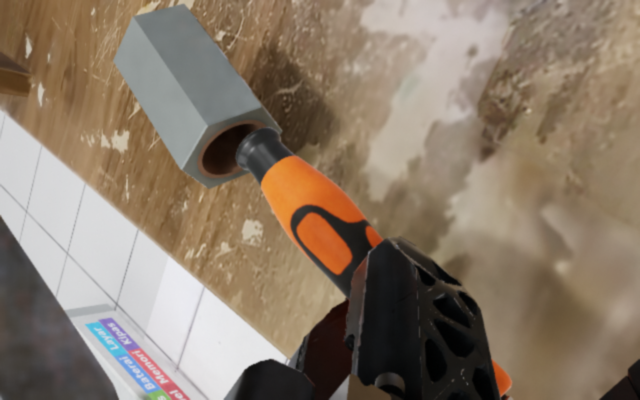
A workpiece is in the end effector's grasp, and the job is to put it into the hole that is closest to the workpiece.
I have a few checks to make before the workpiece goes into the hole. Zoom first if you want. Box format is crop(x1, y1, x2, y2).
crop(160, 30, 490, 360)
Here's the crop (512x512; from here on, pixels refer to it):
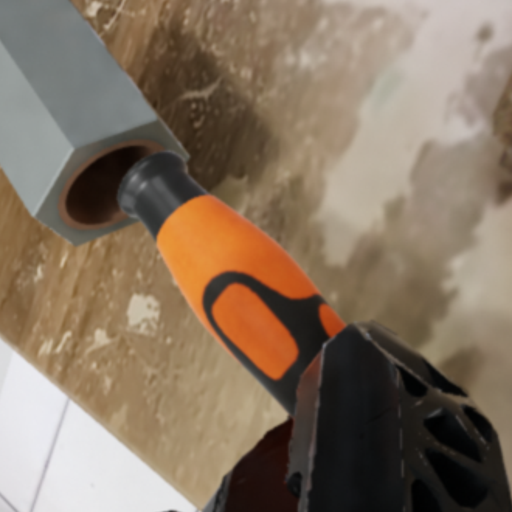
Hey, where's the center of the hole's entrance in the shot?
(115, 186)
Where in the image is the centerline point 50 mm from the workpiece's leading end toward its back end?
(307, 358)
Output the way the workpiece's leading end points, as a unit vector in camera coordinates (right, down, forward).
[-0.61, -0.68, 0.40]
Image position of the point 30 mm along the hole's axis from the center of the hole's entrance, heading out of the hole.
(188, 292)
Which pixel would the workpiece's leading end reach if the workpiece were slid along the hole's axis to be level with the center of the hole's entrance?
(128, 152)
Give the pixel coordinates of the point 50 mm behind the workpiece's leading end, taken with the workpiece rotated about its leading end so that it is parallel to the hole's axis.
(287, 373)
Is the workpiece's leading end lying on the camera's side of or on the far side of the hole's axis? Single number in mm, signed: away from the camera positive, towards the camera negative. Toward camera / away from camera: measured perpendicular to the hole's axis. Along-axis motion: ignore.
-7.0
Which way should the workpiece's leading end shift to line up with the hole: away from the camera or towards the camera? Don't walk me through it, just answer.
away
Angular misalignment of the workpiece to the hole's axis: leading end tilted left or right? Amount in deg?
left, 5.1°
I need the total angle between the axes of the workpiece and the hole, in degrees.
5.2°
